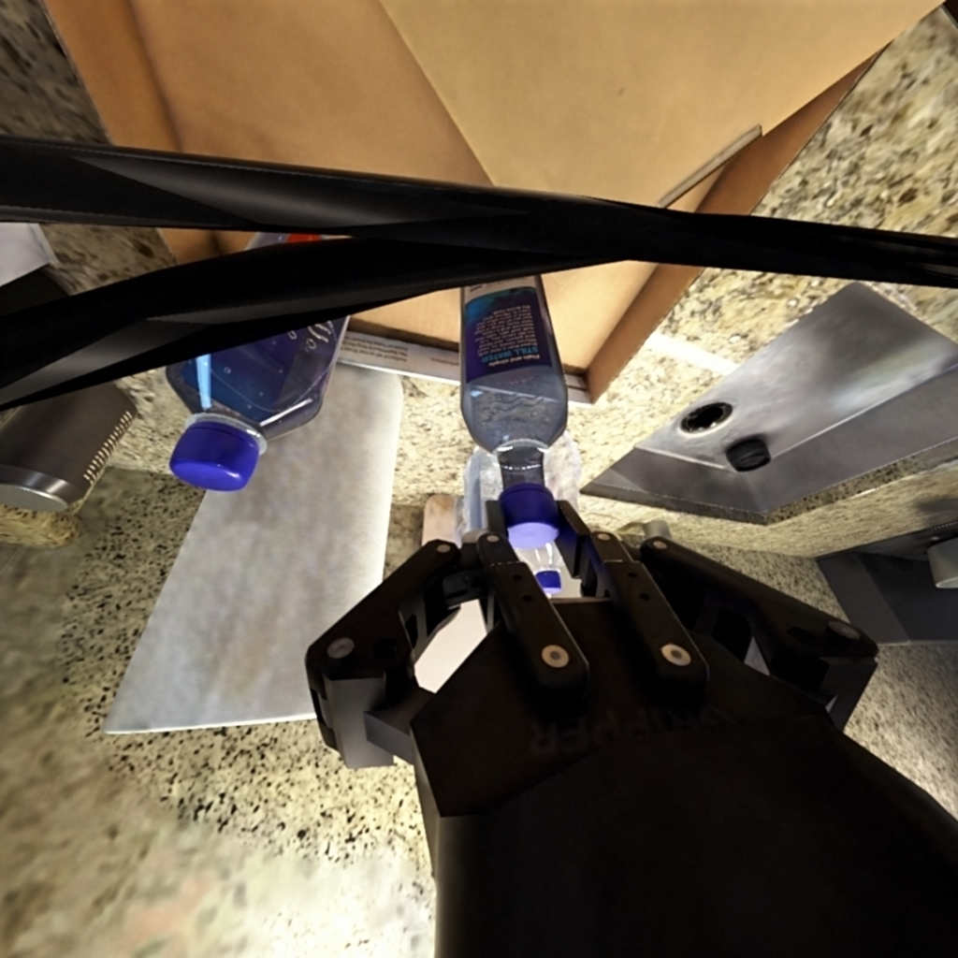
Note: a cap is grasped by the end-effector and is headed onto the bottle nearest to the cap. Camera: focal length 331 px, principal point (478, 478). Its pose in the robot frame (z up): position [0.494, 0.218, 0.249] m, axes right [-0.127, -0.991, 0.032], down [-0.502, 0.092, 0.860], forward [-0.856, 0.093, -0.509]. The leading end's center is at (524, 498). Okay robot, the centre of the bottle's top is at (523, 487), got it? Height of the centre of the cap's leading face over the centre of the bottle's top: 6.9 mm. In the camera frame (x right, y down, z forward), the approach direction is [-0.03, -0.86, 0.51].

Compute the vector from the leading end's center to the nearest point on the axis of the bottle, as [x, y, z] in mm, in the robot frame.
[-0.1, -0.2, 0.0]
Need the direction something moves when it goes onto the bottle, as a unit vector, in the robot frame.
[0.00, 0.00, -1.00]
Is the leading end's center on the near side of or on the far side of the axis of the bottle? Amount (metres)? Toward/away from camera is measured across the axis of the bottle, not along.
0.000 m
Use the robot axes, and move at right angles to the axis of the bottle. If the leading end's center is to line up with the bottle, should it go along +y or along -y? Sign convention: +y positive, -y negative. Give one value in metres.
0.000
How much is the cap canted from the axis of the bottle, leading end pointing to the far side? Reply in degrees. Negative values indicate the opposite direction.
8
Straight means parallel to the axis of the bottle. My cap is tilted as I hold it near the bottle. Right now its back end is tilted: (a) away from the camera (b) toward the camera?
b
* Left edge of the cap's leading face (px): (496, 502)
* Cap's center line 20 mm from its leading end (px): (529, 533)
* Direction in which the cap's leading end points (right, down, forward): [-0.01, -0.78, 0.62]
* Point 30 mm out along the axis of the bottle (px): (530, 541)
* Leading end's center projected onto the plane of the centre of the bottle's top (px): (523, 487)
